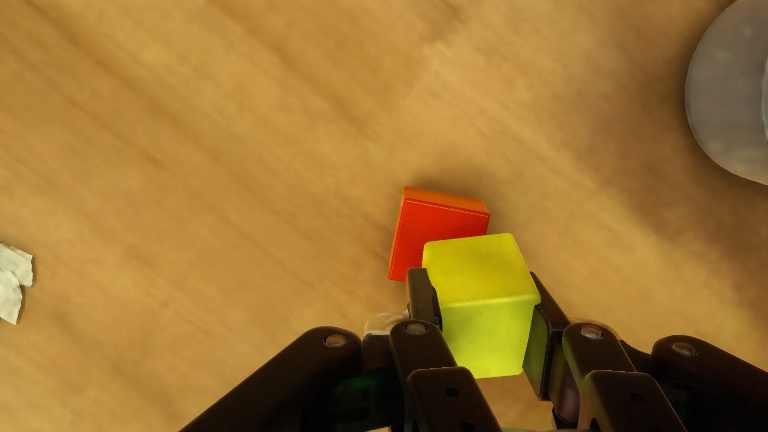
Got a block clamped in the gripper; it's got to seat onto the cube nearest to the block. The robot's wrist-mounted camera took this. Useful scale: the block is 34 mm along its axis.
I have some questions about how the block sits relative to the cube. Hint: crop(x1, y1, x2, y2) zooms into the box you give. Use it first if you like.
crop(340, 160, 580, 400)
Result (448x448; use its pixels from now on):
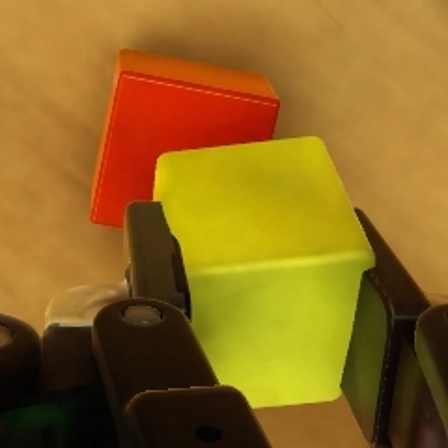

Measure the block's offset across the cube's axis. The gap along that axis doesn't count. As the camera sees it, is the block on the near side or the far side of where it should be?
the far side

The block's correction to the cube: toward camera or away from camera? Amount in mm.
Toward camera, 4.1 mm.

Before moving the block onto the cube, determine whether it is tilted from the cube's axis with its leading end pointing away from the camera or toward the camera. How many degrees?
toward, 16°

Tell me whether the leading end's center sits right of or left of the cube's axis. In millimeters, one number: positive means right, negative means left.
5.9

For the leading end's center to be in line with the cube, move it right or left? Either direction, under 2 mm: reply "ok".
left

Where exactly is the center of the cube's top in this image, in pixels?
(184, 163)

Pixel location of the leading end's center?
(230, 210)

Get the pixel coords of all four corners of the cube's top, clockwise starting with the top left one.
(118, 70), (283, 100), (248, 253), (89, 224)

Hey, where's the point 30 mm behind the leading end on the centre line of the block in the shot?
(258, 321)

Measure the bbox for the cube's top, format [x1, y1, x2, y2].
[89, 70, 283, 253]

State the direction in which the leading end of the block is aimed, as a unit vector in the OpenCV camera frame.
[-0.01, -0.47, 0.88]

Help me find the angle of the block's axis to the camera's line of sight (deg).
35°

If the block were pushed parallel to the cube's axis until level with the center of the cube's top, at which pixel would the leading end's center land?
(218, 175)
